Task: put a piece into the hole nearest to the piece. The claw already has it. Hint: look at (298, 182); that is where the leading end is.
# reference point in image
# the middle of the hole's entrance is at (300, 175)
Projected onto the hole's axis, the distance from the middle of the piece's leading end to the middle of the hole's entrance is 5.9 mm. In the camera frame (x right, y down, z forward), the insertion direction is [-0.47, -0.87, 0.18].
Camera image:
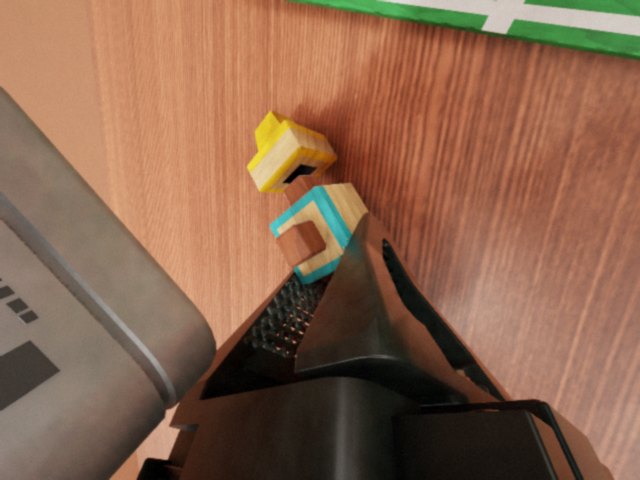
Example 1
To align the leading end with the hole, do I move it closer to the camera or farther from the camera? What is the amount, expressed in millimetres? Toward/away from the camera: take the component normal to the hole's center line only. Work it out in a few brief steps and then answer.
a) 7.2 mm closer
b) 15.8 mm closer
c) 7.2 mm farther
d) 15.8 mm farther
Leading end at (298, 182), hole at (300, 175)
Gap along the axis ≈ 5.9 mm
Pushed straight in, it lands at (292, 171)
Its miss has a component of 6.8 px closer to the camera
Scale that way ≈ 0.95 px/mm
Offset = 6.8 / 0.95 = 7.2 mm
Final answer: c

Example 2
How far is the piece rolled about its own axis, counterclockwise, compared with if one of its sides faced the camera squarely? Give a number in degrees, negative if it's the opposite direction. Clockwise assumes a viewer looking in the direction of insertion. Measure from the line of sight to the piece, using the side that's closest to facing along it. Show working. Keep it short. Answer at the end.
Across its leading end, its midline runs from (289, 190) to (308, 173)
Square to the camera, that would run from (286, 189) to (311, 174)
So it's rolled about 33° counterclockwise
Final answer: 33

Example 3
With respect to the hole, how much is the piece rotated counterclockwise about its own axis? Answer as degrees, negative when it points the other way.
2

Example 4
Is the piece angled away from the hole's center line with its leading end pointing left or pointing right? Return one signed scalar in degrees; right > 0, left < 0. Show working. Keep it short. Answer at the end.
Leading end at (298, 182)
30 mm back along its center line: (331, 238)
If it were straight, that would be at (329, 238)
The difference has a component of 1.5 px right
At about 2.24 px/mm, that's 1.5 / 2.24 = 0.7 mm
Its back end leans asin(0.7 / 30) = 1° that way, so its leading end points left
Final answer: -1

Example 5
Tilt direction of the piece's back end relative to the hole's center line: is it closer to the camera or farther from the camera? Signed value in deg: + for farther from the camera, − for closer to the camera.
6

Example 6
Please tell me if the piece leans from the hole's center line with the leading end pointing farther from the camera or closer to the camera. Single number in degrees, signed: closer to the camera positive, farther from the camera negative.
6

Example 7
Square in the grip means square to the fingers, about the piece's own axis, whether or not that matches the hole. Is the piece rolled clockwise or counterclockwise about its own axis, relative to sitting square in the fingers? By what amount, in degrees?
Counterclockwise, 1°

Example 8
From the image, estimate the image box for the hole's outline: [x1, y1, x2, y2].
[281, 164, 318, 184]

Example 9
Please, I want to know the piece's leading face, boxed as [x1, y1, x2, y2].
[280, 173, 316, 191]

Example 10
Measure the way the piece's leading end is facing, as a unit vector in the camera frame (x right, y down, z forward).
[-0.50, -0.86, 0.07]

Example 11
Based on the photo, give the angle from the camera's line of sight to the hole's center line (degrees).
65°

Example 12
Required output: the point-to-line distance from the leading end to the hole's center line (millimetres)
7.5 mm
